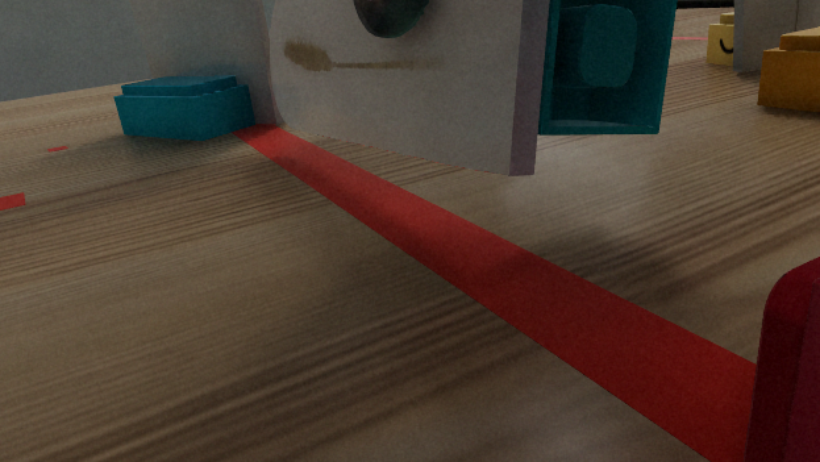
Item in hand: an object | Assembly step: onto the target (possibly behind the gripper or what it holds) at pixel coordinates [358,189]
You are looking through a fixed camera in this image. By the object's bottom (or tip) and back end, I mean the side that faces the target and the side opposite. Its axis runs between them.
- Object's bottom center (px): (355, 144)
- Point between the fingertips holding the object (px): (400, 60)
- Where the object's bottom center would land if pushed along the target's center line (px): (361, 188)
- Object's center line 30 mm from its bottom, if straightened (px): (340, 35)
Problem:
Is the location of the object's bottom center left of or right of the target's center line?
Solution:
Right
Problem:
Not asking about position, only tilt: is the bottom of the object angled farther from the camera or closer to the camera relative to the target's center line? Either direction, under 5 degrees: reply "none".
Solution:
Closer
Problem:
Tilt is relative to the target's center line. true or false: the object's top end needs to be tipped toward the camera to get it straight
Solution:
true
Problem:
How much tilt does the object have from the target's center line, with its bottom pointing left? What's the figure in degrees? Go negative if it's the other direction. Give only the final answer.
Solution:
9
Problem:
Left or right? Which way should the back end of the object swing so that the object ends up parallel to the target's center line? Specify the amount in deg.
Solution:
Left, 9 degrees
